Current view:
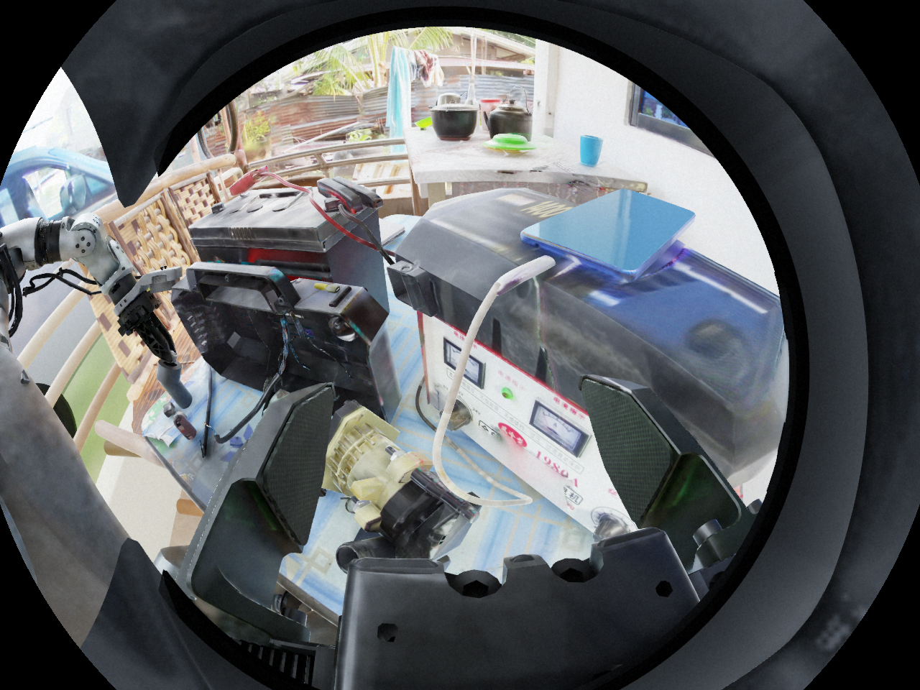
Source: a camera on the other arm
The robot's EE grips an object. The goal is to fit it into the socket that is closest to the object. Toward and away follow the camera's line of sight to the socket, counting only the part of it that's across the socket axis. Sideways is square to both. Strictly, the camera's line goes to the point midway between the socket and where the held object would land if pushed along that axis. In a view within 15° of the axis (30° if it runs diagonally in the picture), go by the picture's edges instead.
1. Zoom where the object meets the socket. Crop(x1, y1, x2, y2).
crop(110, 330, 210, 430)
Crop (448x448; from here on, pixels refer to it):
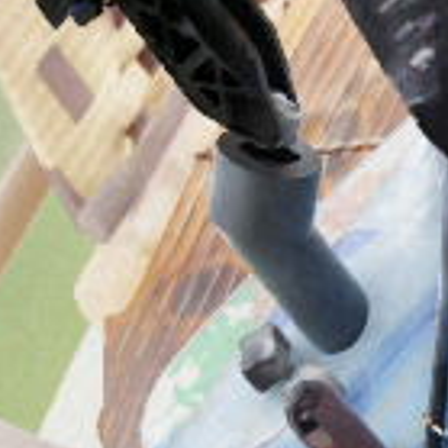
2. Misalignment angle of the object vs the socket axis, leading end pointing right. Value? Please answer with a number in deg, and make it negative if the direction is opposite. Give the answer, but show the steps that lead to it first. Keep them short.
Leading end at (265, 135)
10 mm back along its center line: (271, 108)
If it were straight, that would be at (269, 107)
The difference has a component of 1.9 px right
At about 2.76 px/mm, that's 1.9 / 2.76 = 0.7 mm
Its tail end leans asin(0.7 / 10) = 4° that way, so its leading end points left
So: -4
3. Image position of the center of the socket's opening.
(269, 152)
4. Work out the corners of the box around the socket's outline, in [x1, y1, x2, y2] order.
[233, 136, 306, 168]
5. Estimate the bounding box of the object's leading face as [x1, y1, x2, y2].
[230, 121, 299, 150]
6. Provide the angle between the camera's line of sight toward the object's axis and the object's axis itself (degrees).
67
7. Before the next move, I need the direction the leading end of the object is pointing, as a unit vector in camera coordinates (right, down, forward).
[-0.43, 0.90, 0.04]
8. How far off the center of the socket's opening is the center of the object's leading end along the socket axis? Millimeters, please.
4.7 mm
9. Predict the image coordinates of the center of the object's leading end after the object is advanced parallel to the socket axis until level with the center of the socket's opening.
(263, 149)
